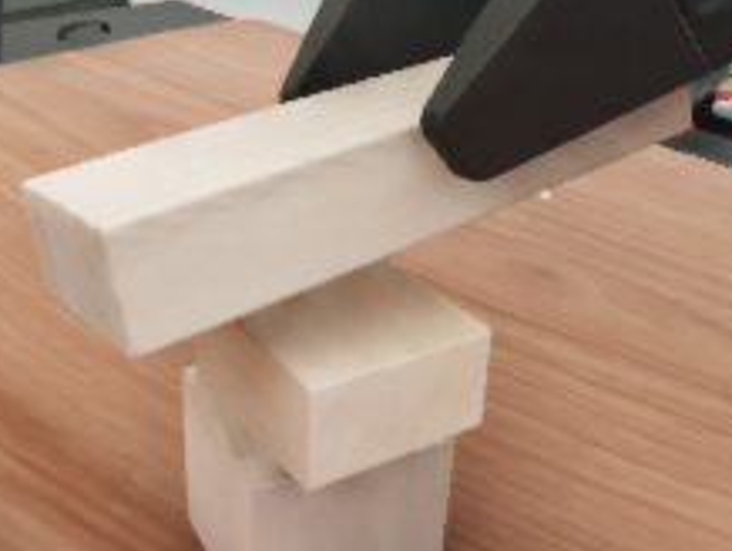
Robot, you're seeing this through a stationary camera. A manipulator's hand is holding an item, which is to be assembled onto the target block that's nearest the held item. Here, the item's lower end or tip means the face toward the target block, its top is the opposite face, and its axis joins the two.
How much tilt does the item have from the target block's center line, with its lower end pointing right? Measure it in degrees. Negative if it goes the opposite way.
+15
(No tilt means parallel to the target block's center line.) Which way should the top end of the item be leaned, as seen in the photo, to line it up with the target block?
Right
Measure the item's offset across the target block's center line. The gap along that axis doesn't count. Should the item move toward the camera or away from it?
toward
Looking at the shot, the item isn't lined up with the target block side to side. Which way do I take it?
Left
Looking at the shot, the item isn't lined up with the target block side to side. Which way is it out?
Right
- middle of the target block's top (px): (340, 304)
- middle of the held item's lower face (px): (397, 206)
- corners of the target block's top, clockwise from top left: (189, 276), (366, 238), (498, 330), (306, 390)
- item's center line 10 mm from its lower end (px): (385, 133)
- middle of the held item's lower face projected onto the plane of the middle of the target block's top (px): (389, 282)
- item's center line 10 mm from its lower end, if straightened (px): (405, 135)
